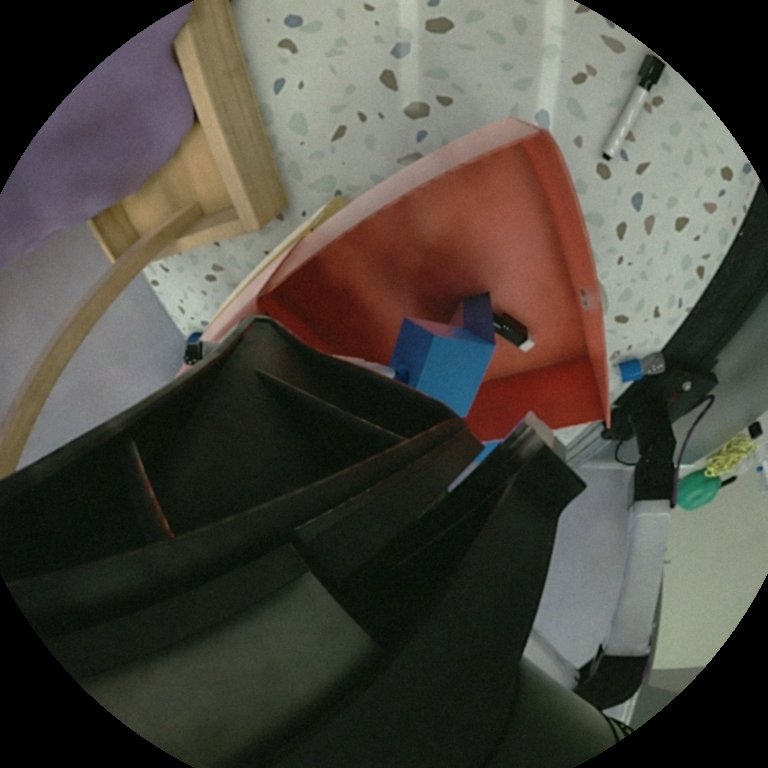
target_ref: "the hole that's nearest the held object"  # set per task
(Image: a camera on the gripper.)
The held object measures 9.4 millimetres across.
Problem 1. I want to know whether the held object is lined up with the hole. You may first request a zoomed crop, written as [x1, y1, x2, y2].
[350, 310, 450, 410]
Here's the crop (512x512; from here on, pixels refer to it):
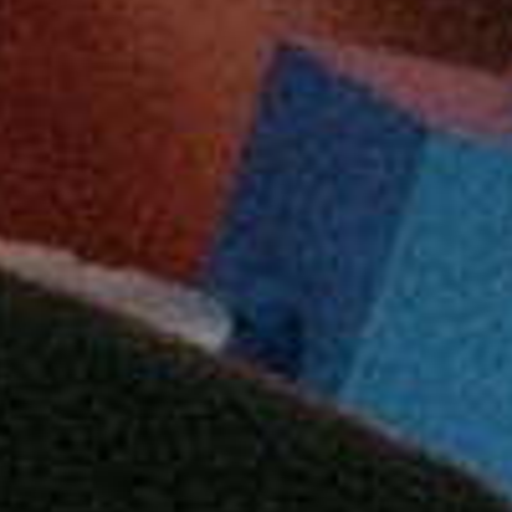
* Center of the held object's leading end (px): (249, 326)
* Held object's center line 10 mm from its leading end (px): (174, 318)
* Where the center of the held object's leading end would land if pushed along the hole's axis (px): (269, 327)

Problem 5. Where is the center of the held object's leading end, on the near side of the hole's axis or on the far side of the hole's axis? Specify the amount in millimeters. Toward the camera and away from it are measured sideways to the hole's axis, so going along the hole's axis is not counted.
Near side, 0.1 mm

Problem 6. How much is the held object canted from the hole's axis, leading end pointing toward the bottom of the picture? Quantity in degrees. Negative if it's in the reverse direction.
2

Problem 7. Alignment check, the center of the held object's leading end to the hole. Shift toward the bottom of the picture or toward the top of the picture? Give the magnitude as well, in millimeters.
Down, 1.9 mm

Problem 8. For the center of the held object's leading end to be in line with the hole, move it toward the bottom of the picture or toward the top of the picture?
Down

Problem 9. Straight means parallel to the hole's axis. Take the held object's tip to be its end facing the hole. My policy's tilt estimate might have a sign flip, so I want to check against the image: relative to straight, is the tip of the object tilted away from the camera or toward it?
The tip is tilted away from the camera.

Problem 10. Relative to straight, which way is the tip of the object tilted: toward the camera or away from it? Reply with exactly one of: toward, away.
away
